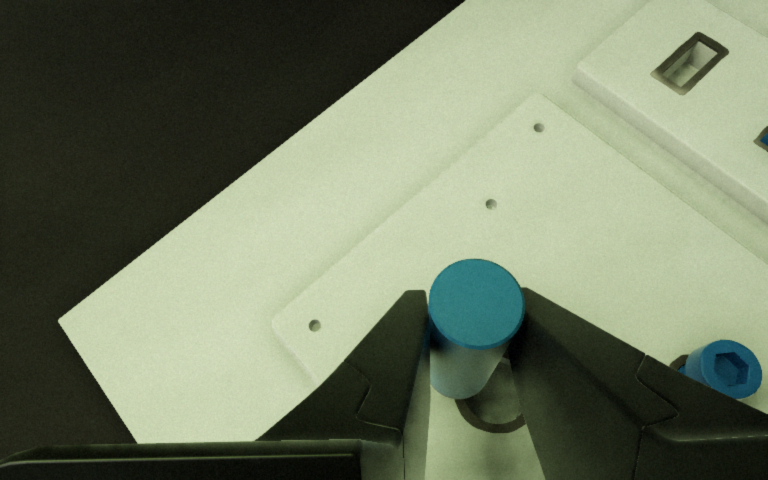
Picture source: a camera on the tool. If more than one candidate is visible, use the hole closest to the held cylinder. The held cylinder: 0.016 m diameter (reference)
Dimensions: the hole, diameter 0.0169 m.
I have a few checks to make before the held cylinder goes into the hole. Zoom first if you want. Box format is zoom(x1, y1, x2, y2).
zoom(330, 220, 590, 480)
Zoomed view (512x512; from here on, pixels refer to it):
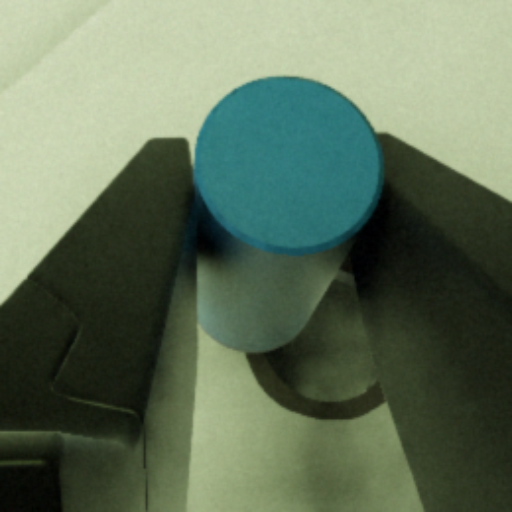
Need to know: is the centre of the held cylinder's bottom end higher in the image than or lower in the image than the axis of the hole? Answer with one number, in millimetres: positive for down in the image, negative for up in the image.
-5
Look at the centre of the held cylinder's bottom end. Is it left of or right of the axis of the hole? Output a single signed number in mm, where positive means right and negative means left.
-10
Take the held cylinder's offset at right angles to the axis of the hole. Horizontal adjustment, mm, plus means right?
10 mm
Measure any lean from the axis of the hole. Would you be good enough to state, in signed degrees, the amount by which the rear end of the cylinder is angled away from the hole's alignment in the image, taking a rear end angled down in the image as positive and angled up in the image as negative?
-3°
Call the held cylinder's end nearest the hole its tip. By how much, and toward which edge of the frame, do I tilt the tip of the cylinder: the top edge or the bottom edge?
3° toward the top edge
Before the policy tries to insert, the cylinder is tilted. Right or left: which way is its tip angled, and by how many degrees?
Left, 2 degrees
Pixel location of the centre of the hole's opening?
(326, 332)
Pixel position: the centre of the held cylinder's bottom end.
(249, 288)
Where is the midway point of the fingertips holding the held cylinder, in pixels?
(250, 184)
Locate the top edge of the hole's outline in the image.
(321, 265)
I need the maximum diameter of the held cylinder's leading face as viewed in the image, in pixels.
131
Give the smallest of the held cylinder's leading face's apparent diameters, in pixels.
124
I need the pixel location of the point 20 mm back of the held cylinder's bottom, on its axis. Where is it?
(262, 247)
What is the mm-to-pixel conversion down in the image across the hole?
7.9
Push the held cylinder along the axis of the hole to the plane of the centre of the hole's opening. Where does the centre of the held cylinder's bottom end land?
(247, 297)
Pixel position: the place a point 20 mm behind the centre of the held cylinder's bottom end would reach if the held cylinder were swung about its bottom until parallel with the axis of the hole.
(257, 258)
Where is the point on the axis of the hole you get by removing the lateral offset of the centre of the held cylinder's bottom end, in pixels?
(332, 325)
